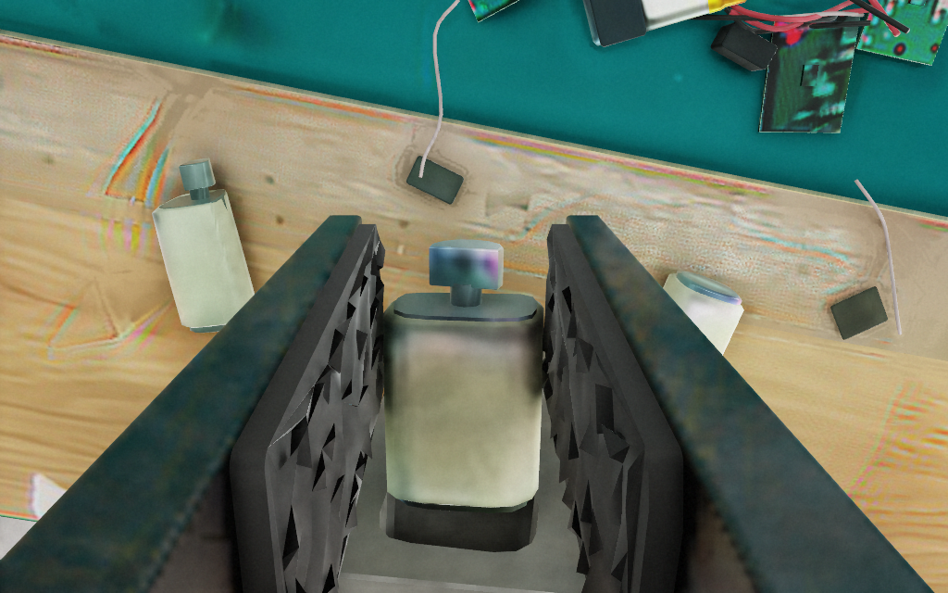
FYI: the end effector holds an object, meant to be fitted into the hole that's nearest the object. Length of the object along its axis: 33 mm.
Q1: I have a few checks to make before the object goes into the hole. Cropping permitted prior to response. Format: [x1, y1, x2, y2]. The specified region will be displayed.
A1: [230, 73, 750, 593]
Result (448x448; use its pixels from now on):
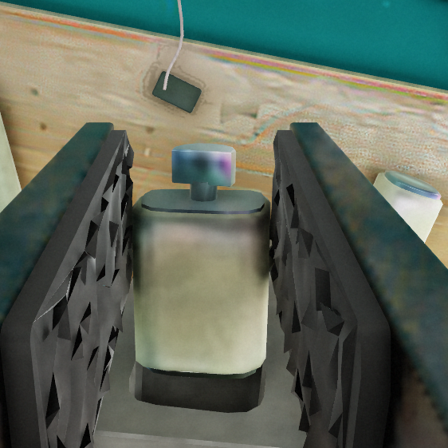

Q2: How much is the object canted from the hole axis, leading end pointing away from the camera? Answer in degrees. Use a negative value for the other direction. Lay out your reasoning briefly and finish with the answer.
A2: If it were straight, the object would be seen about 55° from end-on
It's seen about 60° from end-on
Its back end leans 60 - 55 = 5° away from the camera, so its leading end points towards the camera
Answer: -5

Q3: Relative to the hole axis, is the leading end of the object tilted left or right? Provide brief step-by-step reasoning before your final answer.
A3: Leading end at (201, 360)
30 mm back along its center line: (202, 173)
If it were straight, that would be at (215, 177)
The difference has a component of 12.9 px left
At about 7.05 px/mm, that's 12.9 / 7.05 = 1.8 mm
Its back end leans asin(1.8 / 30) = 3° that way, so its leading end points right
Answer: right
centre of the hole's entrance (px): (198, 380)
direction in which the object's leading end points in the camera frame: [-0.01, 0.97, 0.26]
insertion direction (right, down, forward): [-0.07, 0.94, 0.33]
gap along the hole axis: 3.5 mm
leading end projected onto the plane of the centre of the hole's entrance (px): (199, 379)
